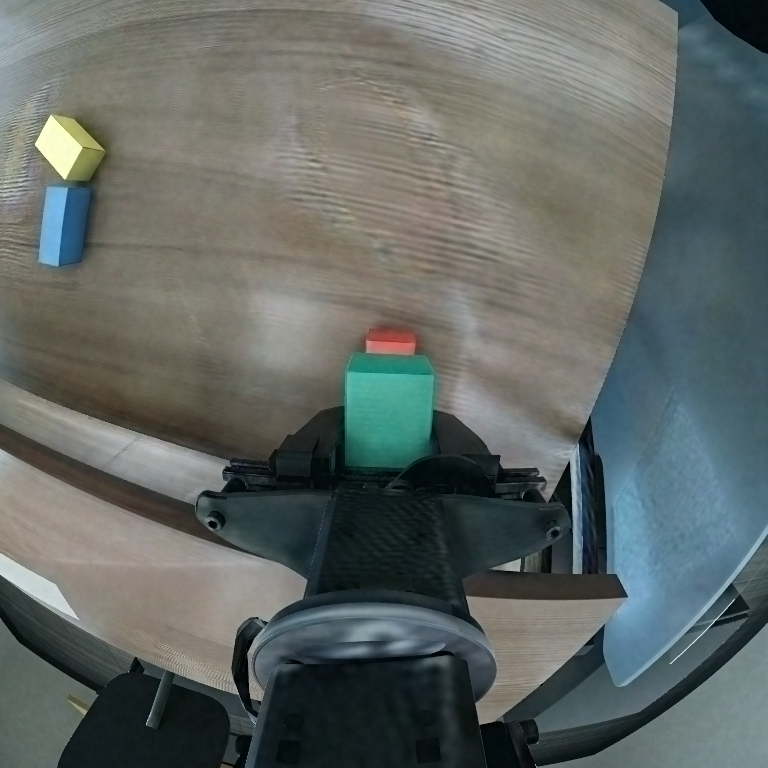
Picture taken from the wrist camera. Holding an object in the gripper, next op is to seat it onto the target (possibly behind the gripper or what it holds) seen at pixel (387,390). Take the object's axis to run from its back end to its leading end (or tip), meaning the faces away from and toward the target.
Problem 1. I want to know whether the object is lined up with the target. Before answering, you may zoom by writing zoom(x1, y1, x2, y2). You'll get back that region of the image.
zoom(270, 230, 550, 510)
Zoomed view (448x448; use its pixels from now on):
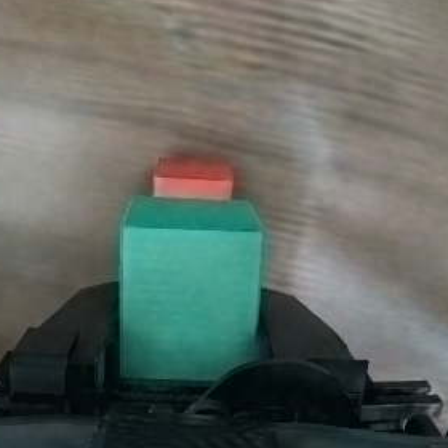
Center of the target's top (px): x=188, y=256
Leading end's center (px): x=186, y=311
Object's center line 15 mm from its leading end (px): x=186, y=336
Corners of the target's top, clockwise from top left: x=152, y=174, x=235, y=179, x=220, y=331, x=145, y=326
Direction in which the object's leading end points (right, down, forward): [0.01, -0.29, 0.96]
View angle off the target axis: 22°
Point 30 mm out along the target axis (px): x=186, y=290
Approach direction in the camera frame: [0.03, -0.36, 0.93]
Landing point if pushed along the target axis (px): x=191, y=223

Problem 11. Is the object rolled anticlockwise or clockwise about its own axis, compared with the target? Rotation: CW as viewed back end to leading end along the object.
Anticlockwise

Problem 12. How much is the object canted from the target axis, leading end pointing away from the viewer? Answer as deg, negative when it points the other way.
5

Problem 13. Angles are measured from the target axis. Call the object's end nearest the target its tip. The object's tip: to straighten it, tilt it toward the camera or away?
Toward, by 5°.

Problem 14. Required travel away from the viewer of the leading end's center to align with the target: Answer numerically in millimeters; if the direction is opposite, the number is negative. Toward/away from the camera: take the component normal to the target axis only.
13.3

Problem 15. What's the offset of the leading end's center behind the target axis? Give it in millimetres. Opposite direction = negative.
-13.3
